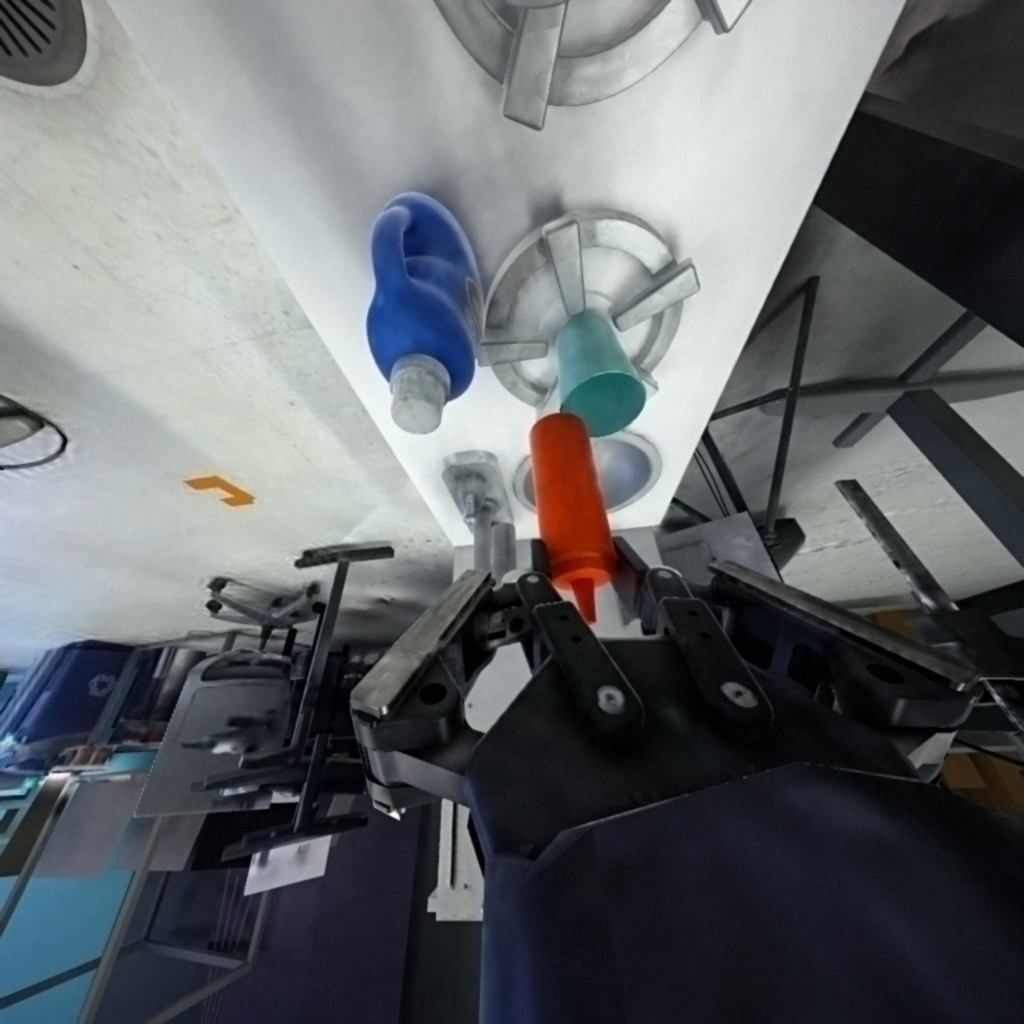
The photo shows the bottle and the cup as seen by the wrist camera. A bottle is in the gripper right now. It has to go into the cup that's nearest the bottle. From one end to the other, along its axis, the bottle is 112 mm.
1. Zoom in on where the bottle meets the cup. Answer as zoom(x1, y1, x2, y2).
zoom(380, 280, 760, 660)
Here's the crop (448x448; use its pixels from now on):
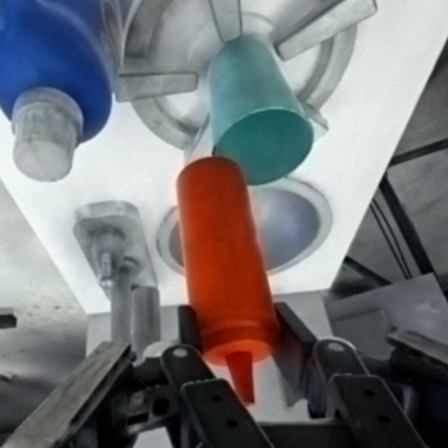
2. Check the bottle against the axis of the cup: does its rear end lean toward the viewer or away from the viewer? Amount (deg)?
1 degree toward
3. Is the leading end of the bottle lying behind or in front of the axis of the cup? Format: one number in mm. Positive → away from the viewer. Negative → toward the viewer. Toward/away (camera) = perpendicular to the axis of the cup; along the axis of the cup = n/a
6
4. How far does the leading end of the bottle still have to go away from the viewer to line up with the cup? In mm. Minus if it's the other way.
-6
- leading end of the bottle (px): x=209, y=181
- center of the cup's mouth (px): x=262, y=150
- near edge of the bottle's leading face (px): x=202, y=156
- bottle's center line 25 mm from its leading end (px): x=215, y=219
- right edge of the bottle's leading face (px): x=244, y=172
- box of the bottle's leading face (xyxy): [175, 154, 244, 205]
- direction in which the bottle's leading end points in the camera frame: [-0.05, -0.84, 0.54]
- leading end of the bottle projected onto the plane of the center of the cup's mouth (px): x=208, y=174
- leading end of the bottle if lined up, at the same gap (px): x=264, y=158
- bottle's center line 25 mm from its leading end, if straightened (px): x=215, y=220
